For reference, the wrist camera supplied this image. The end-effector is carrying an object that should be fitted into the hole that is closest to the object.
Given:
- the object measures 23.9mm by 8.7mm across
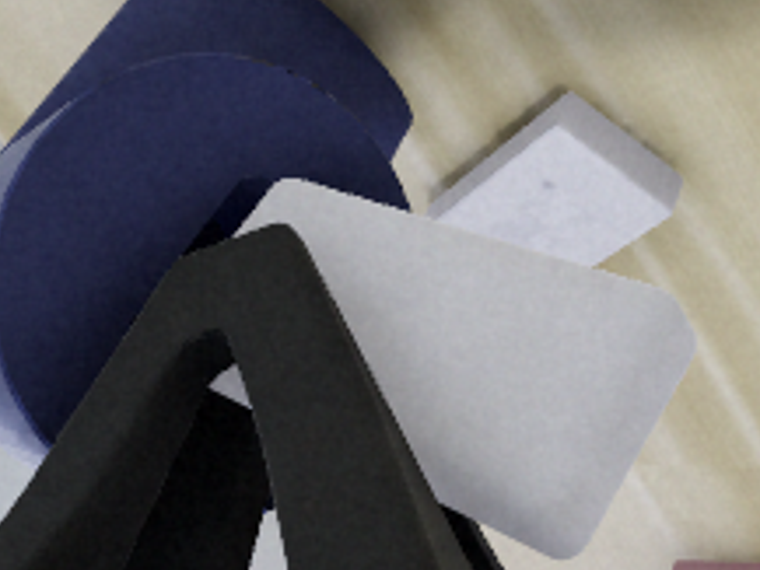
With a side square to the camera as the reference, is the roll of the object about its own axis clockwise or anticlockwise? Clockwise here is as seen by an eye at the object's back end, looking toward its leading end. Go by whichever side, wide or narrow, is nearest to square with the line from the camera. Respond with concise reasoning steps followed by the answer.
Across its leading end, its midline runs from (166, 357) to (294, 191)
Square to the camera, that would run from (193, 375) to (271, 171)
So it's rolled about 23° clockwise
Answer: Clockwise
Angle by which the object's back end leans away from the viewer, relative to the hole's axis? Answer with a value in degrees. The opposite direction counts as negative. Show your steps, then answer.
Leading end at (233, 271)
50 mm back along its center line: (607, 418)
If it were straight, that would be at (431, 238)
The difference has a component of 173.6 px away from the viewer
At about 10.81 px/mm, that's 173.6 / 10.81 = 16.1 mm
Its back end leans asin(16.1 / 50) = 19° that way, so its leading end points toward the viewer
Answer: 19
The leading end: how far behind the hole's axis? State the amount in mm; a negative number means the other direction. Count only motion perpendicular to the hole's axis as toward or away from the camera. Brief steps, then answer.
Leading end at (233, 271), hole at (218, 276)
Gap along the axis ≈ 6.3 mm
Pushed straight in, it lands at (215, 274)
Its miss has a component of 2.7 px toward the viewer
Scale that way ≈ 8.39 px/mm
Offset = 2.7 / 8.39 = 0.3 mm
Answer: -0.3
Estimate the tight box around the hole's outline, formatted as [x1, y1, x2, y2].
[117, 164, 313, 395]
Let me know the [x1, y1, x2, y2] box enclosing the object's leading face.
[146, 167, 311, 379]
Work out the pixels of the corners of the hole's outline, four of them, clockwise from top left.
(251, 164), (313, 219), (183, 395), (117, 338)
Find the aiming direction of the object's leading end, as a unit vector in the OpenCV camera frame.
[-0.66, -0.06, 0.75]
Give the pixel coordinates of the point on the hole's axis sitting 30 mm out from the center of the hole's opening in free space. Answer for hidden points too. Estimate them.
(314, 261)
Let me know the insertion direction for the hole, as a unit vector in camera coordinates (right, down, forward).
[-0.35, 0.27, 0.90]
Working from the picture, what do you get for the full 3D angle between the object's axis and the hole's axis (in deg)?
28°
